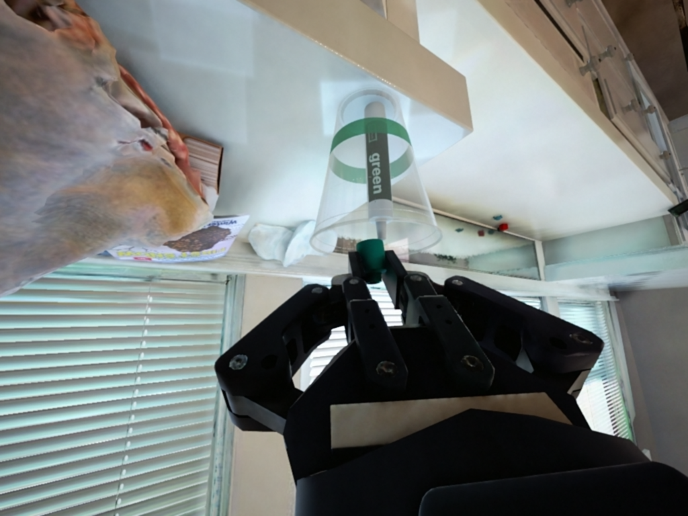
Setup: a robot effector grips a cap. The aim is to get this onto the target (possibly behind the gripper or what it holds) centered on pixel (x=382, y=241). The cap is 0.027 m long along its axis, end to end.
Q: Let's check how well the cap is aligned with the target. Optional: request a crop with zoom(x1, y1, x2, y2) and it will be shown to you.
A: zoom(300, 210, 400, 310)
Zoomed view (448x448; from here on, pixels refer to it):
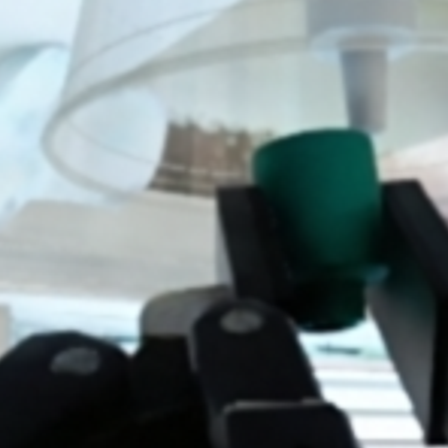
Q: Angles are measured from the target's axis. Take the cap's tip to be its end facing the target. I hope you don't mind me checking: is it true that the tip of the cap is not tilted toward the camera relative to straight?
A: Yes
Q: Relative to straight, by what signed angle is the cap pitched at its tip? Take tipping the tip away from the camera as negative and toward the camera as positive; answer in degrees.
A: -4°
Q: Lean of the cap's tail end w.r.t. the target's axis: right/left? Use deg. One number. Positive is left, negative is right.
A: -3
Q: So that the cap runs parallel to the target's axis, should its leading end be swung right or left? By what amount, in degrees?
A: right, 3°
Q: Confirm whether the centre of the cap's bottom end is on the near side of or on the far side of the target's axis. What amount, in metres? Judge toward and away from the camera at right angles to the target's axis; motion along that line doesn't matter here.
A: near side, 0.0078 m
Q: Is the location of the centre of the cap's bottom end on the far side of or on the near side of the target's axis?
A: near side
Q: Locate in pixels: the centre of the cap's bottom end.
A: (311, 147)
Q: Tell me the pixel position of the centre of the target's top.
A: (368, 139)
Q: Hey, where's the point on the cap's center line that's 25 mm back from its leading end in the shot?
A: (328, 312)
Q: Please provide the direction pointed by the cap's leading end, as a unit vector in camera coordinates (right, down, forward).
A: [-0.07, -0.95, 0.30]
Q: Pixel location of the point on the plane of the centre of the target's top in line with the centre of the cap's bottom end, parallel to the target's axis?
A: (310, 127)
